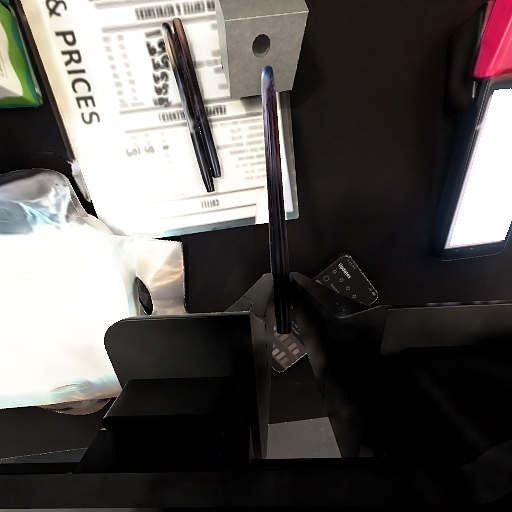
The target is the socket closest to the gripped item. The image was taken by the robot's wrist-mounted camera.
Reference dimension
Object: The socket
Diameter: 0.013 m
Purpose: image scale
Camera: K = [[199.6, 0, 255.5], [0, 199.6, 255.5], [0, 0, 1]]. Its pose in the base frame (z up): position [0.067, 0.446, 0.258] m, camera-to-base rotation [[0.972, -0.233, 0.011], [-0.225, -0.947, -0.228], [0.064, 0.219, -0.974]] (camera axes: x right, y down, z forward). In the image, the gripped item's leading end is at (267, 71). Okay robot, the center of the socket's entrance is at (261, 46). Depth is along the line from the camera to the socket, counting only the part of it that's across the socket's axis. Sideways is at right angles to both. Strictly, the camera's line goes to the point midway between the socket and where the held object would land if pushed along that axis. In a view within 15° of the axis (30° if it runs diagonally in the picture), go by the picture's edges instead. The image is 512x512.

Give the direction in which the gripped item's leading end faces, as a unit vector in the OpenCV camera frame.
[-0.04, -0.99, 0.17]
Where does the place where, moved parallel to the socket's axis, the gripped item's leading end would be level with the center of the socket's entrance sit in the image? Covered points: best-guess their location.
(260, 50)
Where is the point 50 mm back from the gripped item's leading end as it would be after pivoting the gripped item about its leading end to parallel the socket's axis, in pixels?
(287, 133)
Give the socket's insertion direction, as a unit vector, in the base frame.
[0.00, 0.91, -0.42]
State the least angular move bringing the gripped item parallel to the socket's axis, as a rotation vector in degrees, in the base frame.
[-2, 5, 10]
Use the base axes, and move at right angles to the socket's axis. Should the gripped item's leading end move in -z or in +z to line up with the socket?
+z
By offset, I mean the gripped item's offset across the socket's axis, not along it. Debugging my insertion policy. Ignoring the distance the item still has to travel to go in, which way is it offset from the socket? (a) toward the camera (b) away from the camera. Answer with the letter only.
b
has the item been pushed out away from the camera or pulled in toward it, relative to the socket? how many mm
pushed out away from the camera, 2 mm
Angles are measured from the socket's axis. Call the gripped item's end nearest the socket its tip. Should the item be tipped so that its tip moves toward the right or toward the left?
Its tip should move toward the left.
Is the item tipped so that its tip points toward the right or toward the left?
Its tip points toward the right.
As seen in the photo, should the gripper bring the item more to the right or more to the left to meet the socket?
It should bring it more to the right.
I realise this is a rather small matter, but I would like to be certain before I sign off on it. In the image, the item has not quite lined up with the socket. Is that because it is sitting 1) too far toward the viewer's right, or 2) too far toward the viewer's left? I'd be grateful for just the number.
2
